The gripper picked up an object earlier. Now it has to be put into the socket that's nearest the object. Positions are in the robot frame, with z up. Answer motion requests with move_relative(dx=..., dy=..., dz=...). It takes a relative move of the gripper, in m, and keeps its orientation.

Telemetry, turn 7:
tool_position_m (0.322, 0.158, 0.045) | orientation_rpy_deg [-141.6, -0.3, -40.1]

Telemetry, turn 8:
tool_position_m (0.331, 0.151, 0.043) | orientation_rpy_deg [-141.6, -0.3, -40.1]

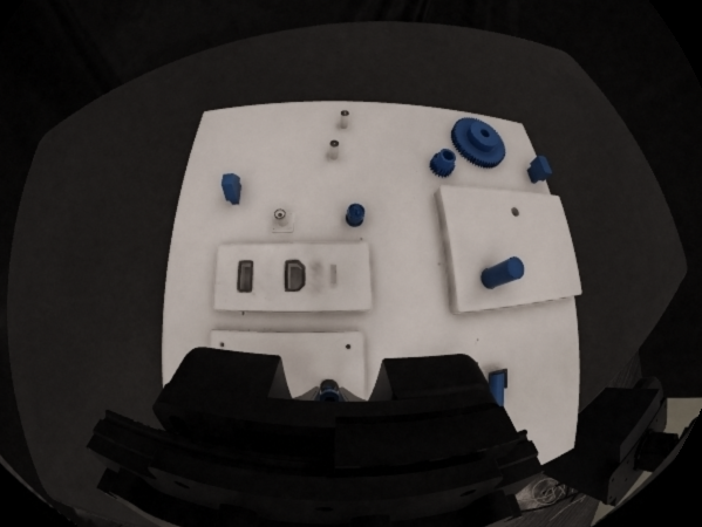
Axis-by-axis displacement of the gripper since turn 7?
(0.009, -0.007, -0.002)

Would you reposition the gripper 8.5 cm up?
move_relative(dx=0.000, dy=0.000, dz=0.085)
